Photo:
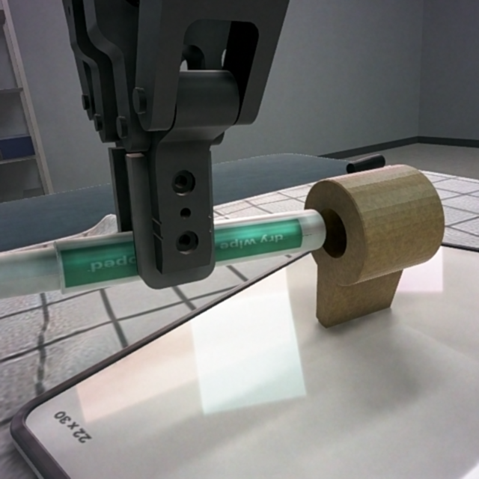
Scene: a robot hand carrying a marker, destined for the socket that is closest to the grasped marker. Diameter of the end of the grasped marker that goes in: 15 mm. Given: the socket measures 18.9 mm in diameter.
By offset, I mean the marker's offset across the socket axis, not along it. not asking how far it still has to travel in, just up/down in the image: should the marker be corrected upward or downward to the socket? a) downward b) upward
a

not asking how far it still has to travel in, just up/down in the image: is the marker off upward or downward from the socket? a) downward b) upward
b

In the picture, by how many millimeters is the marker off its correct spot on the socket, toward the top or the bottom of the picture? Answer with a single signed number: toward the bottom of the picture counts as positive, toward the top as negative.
-3 mm

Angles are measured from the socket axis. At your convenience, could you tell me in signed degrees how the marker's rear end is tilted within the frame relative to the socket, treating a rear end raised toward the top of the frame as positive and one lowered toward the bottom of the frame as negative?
+4°

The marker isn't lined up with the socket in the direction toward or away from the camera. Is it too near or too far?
Too far

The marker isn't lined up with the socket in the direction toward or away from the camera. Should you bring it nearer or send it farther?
Nearer

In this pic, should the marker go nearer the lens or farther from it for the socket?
Nearer

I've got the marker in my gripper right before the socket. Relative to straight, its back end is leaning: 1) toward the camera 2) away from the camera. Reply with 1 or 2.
1

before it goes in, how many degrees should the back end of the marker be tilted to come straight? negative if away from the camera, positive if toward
-7°

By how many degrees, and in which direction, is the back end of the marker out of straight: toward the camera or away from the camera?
7°, toward the camera
